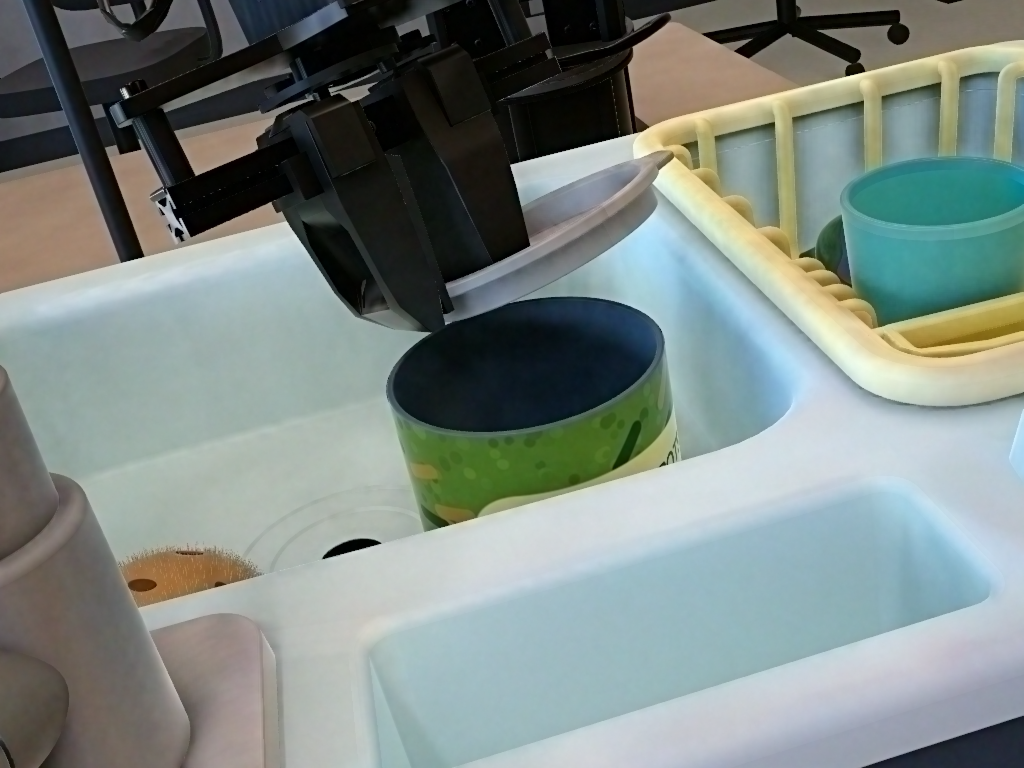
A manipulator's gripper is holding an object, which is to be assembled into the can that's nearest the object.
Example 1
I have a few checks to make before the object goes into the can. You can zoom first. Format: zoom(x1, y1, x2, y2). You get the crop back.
zoom(260, 40, 770, 550)
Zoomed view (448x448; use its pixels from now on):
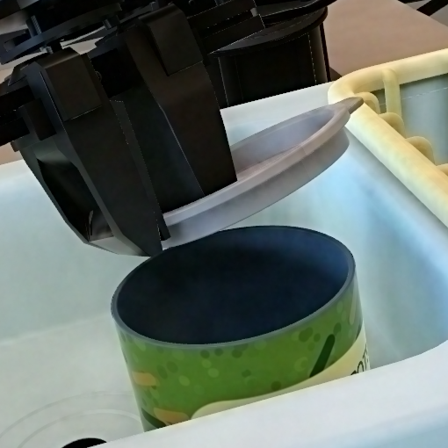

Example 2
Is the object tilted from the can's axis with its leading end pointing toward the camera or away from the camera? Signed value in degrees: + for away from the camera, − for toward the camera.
-12

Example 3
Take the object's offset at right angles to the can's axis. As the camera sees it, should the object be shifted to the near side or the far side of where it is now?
the near side

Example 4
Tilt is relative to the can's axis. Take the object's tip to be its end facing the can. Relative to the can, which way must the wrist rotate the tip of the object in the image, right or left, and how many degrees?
Left, 16 degrees

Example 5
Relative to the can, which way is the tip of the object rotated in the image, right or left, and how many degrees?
Right, 16 degrees

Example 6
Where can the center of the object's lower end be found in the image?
[250, 192]

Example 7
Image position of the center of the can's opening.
[231, 280]

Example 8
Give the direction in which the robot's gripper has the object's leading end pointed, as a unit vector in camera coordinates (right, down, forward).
[0.46, 0.85, 0.26]

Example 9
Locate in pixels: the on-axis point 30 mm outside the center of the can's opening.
[209, 172]

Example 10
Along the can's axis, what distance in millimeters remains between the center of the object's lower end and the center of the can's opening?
12.6 mm

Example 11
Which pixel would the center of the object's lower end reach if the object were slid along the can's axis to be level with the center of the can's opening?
[258, 234]

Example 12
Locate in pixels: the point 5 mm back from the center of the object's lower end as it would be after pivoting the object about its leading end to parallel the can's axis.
[247, 175]
